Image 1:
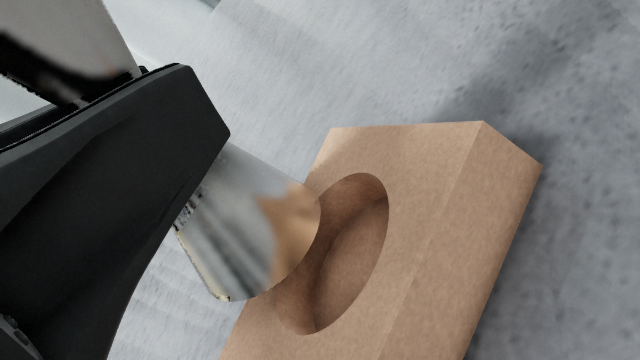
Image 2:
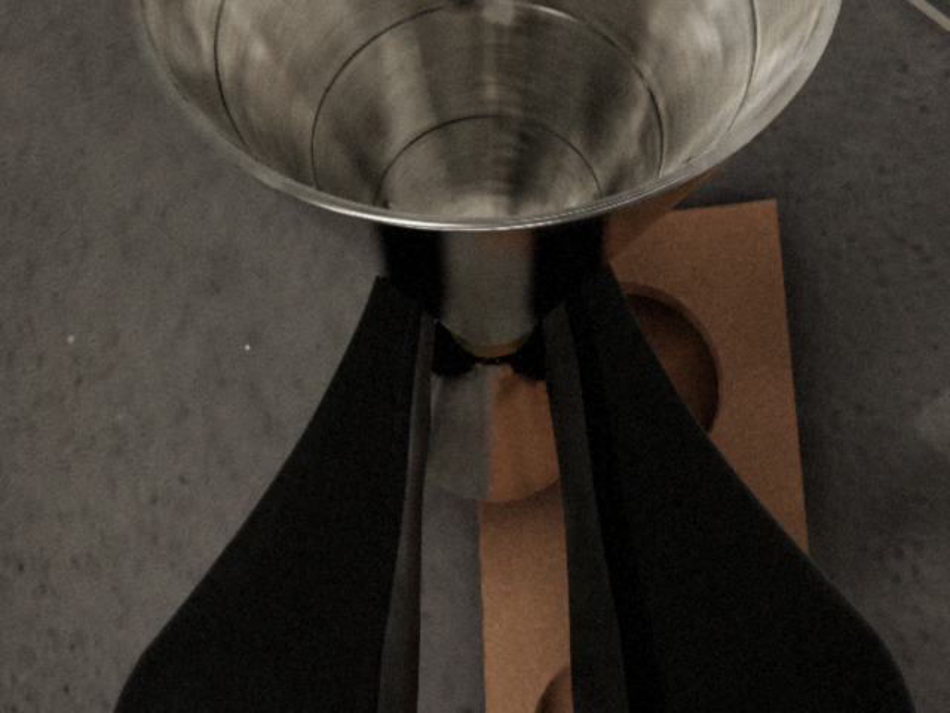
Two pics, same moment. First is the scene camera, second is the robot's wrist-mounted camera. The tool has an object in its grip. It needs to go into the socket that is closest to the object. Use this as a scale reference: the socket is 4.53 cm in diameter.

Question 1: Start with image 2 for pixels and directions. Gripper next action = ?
Swing the object's tail end 13° left and 14° down in the image, pivoting on its leading end. Shift the object 25.4 mm right and 5.0 mm up in the image. Then push it straight in.
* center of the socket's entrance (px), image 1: [327, 250]
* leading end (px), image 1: [259, 238]
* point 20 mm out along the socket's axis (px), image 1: [264, 216]
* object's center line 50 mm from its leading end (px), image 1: [139, 120]
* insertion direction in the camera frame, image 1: [0.78, 0.46, 0.43]
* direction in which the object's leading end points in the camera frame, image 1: [0.53, 0.63, 0.58]
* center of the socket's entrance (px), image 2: [614, 383]
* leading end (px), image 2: [493, 406]
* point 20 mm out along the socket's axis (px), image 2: [606, 375]
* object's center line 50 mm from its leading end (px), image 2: [490, 311]
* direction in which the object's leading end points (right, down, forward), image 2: [0.03, 0.35, 0.94]
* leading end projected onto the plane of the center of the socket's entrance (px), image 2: [501, 407]
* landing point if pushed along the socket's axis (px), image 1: [280, 249]
